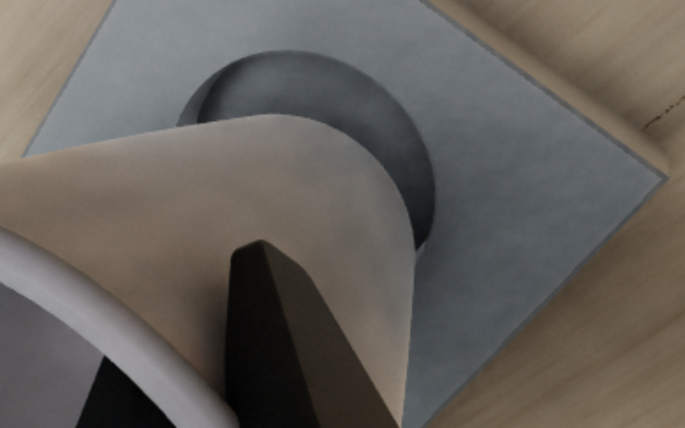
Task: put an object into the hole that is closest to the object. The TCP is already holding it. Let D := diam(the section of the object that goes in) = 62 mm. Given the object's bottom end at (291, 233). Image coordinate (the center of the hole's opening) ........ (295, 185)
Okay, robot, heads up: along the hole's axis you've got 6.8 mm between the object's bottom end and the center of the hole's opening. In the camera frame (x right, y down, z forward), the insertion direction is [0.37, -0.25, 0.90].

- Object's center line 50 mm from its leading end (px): (192, 339)
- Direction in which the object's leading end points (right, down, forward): [0.42, -0.25, 0.87]
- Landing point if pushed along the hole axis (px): (300, 222)
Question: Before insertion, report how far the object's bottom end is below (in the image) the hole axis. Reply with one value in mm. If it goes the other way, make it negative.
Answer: 9
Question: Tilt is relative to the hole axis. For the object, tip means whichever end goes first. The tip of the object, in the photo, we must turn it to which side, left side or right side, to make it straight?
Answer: left
